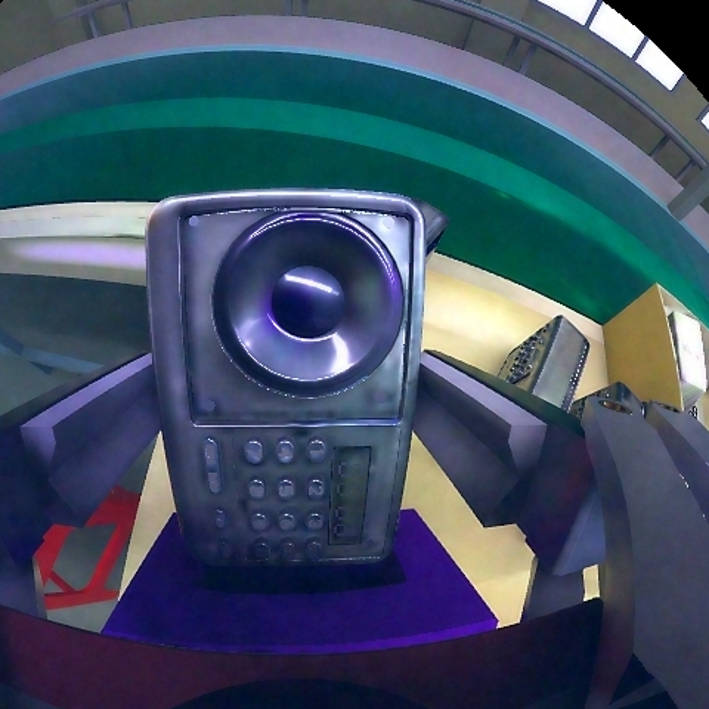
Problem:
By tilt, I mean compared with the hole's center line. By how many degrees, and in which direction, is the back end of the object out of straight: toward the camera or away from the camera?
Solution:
10°, toward the camera

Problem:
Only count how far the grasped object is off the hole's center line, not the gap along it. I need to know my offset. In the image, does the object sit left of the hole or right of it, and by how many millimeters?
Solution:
Left of it, 3.4 mm

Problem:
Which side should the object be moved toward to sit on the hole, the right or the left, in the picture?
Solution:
right

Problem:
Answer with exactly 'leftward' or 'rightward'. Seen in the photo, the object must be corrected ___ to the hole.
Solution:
rightward

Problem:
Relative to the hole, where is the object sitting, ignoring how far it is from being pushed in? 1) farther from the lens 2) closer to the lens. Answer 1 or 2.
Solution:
1

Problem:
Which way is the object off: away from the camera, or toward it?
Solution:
away

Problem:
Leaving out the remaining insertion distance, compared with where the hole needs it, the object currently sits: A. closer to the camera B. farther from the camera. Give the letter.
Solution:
B
